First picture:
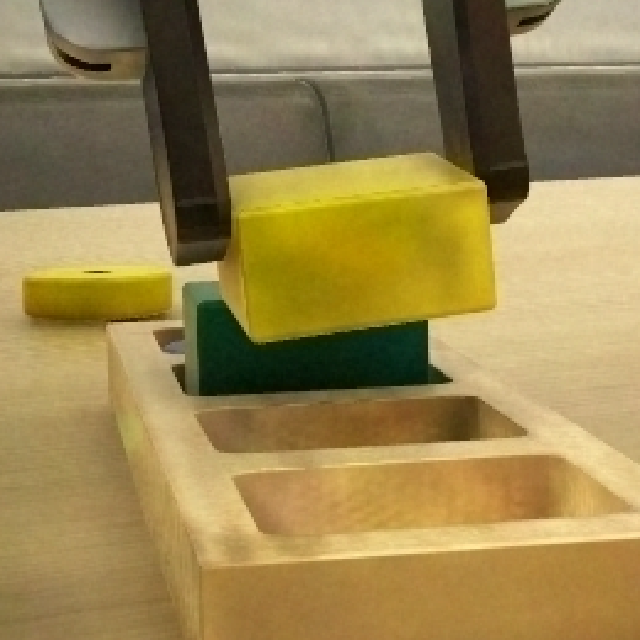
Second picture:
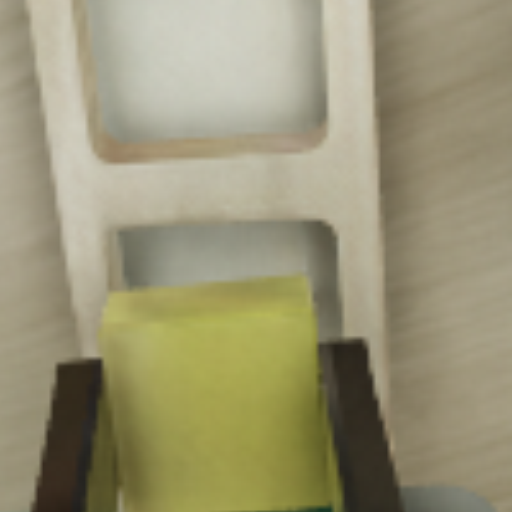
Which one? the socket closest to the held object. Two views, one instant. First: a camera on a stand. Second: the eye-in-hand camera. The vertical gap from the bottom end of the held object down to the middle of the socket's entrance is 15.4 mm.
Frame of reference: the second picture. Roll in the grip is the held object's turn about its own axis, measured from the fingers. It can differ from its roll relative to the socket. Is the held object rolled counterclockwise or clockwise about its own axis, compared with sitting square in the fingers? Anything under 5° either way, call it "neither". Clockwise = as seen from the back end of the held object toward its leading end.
neither
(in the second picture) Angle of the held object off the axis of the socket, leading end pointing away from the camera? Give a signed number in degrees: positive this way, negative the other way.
6
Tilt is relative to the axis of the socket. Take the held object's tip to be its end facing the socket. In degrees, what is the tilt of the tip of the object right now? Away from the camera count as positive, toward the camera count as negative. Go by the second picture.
+6°
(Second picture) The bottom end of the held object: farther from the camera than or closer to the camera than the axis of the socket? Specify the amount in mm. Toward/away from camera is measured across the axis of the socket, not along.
0.5 mm farther
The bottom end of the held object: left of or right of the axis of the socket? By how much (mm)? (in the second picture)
0.3 mm left
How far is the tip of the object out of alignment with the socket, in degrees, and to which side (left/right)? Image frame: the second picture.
4 degrees, left
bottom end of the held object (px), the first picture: (354, 305)
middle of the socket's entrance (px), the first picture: (355, 421)
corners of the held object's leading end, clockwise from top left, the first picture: (220, 299), (446, 269), (500, 311), (251, 346)
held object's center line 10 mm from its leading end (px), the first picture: (347, 230)
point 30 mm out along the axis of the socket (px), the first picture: (349, 195)
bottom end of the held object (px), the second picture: (217, 373)
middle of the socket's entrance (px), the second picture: (227, 327)
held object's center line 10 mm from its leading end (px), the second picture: (217, 401)
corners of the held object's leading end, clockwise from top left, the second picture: (107, 290), (307, 270), (325, 454), (133, 470)
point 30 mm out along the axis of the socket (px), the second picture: (211, 420)
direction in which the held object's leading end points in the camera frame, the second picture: [0.06, -0.28, 0.96]
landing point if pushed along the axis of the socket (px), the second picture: (225, 329)
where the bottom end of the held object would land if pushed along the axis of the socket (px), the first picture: (358, 421)
